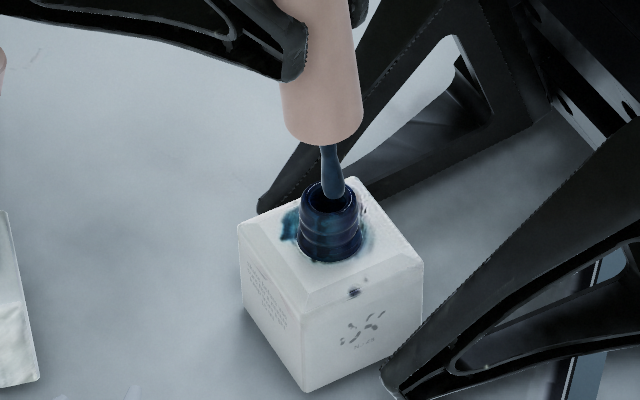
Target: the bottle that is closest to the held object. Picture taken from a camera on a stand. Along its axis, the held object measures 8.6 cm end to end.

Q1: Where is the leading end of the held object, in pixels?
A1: (334, 194)
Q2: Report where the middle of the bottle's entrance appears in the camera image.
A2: (328, 197)
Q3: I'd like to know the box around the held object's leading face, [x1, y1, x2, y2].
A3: [323, 185, 345, 202]
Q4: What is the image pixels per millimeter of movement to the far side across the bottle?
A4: 3.6
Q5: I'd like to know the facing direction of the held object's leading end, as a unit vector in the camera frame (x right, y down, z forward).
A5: [0.09, 0.61, 0.79]
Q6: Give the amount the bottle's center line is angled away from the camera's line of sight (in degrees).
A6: 42.4
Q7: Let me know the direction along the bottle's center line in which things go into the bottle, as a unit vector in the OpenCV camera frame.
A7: [0.02, 0.67, 0.74]
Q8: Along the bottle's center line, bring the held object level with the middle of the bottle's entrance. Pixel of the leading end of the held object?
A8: (334, 203)
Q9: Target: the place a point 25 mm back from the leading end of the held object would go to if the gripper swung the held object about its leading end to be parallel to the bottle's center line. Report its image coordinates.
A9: (333, 107)
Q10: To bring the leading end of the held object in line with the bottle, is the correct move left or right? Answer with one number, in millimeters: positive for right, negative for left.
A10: -1.3
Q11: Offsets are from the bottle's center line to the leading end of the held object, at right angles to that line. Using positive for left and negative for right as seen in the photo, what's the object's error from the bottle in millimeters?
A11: -1.3 mm
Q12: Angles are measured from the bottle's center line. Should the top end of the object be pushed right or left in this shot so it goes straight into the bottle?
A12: Right.
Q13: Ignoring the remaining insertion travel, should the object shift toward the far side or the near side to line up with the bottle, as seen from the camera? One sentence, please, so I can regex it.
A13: It should shift toward the far side.
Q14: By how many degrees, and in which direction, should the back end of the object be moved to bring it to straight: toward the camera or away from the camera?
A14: 4.7°, away from the camera
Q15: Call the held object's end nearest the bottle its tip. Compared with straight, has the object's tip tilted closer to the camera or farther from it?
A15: Farther from the camera.
